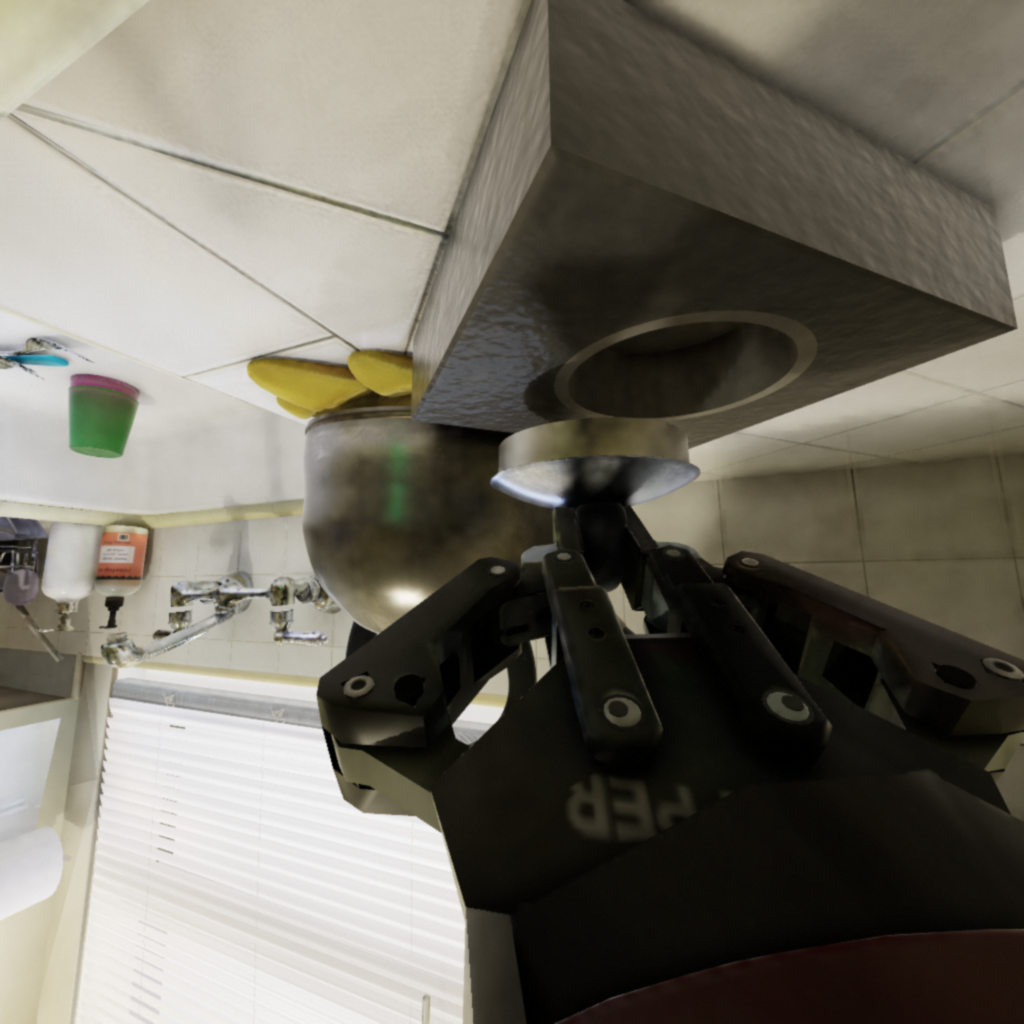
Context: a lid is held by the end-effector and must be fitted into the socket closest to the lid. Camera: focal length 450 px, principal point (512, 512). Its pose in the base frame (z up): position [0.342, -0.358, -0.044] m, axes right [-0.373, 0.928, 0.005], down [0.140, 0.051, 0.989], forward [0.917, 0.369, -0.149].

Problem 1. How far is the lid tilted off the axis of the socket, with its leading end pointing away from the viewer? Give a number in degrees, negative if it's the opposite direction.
-1
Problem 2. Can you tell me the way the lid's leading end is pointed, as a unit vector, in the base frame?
[-0.01, -0.01, -1.00]
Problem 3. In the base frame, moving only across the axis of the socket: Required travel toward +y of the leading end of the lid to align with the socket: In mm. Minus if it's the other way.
+23.8
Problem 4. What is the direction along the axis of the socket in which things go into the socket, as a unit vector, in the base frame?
[0.00, 0.00, -1.00]
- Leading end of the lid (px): (589, 448)
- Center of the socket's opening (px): (673, 381)
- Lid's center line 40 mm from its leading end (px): (593, 555)
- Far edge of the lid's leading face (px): (597, 468)
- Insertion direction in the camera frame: [0.00, -0.99, 0.15]
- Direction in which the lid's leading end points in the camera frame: [-0.01, -0.99, 0.13]
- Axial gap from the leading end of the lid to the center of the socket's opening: 22.1 mm
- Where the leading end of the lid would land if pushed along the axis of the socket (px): (588, 391)
